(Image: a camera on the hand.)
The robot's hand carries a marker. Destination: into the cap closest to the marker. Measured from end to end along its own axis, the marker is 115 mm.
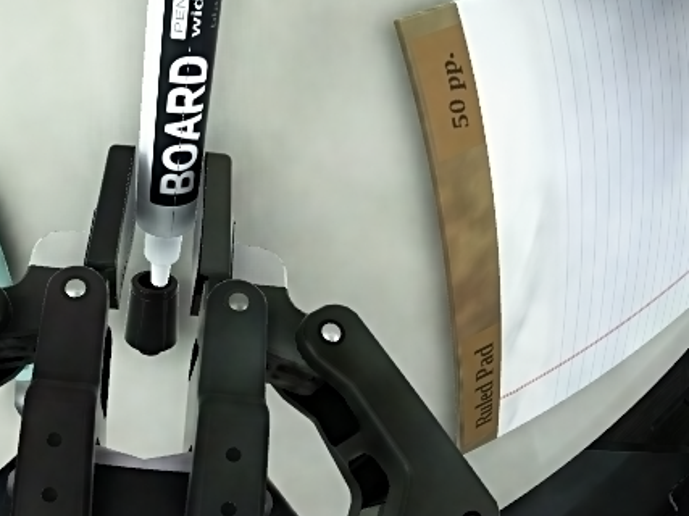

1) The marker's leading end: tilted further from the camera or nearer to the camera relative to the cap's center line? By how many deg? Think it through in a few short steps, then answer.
If it were straight, the marker would be seen about 60° from end-on
It's seen about 47° from end-on
Its rear end leans 60 - 47 = 13° nearer to the camera, so its leading end points further from the camera
Answer: 13 degrees further
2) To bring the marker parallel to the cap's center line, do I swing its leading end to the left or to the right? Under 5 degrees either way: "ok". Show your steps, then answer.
Leading end at (159, 283)
50 mm back along its center line: (172, 138)
If it were straight, that would be at (171, 124)
The difference has a component of 1.8 px to the right
At about 3.76 px/mm, that's 1.8 / 3.76 = 0.5 mm
Its rear end leans asin(0.5 / 50) = 1° that way, so its leading end points to the left
Answer: ok
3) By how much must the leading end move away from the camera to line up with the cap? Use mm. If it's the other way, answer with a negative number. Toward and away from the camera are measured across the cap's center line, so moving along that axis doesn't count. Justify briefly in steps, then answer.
Leading end at (159, 283), cap at (154, 281)
Gap along the axis ≈ 2.9 mm
Pushed straight in, it lands at (158, 290)
Its miss has a component of 9.4 px nearer to the camera
Scale that way ≈ 1.57 px/mm
Offset = 9.4 / 1.57 = 6.0 mm
Answer: 6.0
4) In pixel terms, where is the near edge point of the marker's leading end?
(158, 288)
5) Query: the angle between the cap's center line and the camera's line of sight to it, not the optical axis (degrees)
60
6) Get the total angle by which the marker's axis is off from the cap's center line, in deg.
13
